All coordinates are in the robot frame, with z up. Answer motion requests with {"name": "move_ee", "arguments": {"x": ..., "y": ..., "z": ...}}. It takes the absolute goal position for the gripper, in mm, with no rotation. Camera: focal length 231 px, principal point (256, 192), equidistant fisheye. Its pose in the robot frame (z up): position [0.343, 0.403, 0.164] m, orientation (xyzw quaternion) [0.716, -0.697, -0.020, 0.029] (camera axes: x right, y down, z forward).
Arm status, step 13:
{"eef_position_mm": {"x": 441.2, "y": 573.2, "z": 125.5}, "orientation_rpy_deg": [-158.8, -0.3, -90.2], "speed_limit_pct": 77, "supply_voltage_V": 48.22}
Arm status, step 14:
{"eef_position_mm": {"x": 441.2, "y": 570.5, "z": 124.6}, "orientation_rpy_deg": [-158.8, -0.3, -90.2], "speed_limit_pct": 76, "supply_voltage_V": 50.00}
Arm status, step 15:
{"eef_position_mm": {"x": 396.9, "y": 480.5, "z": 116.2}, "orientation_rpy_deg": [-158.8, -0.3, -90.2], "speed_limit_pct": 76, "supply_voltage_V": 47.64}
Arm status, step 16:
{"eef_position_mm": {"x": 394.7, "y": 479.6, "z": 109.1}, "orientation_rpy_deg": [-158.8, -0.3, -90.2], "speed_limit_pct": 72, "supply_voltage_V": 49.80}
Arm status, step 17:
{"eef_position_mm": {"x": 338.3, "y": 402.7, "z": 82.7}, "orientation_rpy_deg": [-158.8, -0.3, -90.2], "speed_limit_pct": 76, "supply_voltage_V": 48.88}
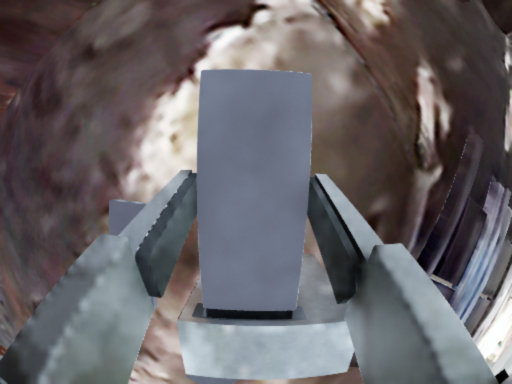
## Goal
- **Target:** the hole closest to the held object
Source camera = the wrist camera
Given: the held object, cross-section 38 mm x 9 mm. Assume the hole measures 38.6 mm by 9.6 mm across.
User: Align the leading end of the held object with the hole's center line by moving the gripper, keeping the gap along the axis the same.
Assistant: {"name": "move_ee", "arguments": {"x": 338.3, "y": 402.8, "z": 83.3}}

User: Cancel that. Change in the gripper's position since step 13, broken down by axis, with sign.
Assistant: {"x": -102.9, "y": -170.5, "z": -42.8}
